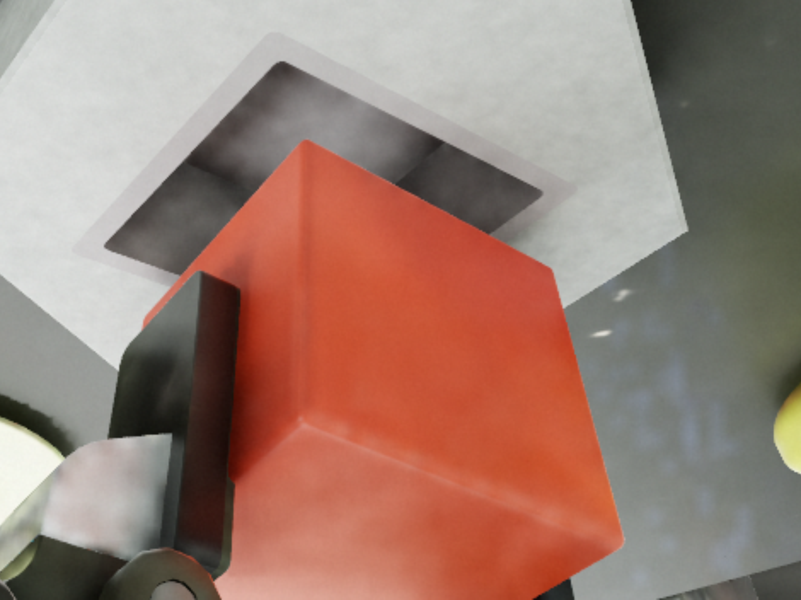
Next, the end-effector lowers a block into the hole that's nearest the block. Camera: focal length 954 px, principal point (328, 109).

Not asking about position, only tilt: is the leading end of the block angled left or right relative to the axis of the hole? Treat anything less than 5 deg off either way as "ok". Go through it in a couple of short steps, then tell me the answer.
Leading end at (344, 291)
30 mm back along its center line: (350, 466)
If it were straight, that would be at (358, 481)
The difference has a component of 7.0 px left
At about 7.49 px/mm, that's 7.0 / 7.49 = 0.9 mm
Its tail end leans asin(0.9 / 30) = 2° that way, so its leading end points right
Final answer: ok

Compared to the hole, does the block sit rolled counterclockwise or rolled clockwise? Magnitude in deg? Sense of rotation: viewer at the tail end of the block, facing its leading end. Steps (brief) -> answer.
Across its leading end, its midline runs from (216, 232) to (458, 345)
Matched to the hole, that would run from (218, 229) to (456, 347)
So it's rolled about 1° counterclockwise
Final answer: counterclockwise, 1 deg

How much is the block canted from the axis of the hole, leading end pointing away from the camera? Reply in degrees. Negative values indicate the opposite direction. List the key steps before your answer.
If it were straight, the block would be seen about 57° from end-on
It's seen about 49° from end-on
Its tail end leans 57 - 49 = 8° towards the camera, so its leading end points away from the camera
Final answer: 8

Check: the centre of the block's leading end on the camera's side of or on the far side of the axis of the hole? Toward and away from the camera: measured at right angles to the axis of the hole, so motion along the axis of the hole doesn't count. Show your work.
Leading end at (344, 291), hole at (320, 220)
Gap along the axis ≈ 5.4 mm
Pushed straight in, it lands at (342, 263)
Its miss has a component of 43.6 px away from the camera
Scale that way ≈ 3.79 px/mm
Offset = 43.6 / 3.79 = 11.5 mm
Final answer: far side

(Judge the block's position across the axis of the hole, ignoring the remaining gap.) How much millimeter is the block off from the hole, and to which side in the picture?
2.9 mm to the right

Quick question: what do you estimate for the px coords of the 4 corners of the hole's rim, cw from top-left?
(279, 58), (546, 192), (349, 336), (100, 247)

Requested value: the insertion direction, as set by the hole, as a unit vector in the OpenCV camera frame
[-0.05, -0.72, 0.69]

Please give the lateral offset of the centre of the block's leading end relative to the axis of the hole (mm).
11.9 mm
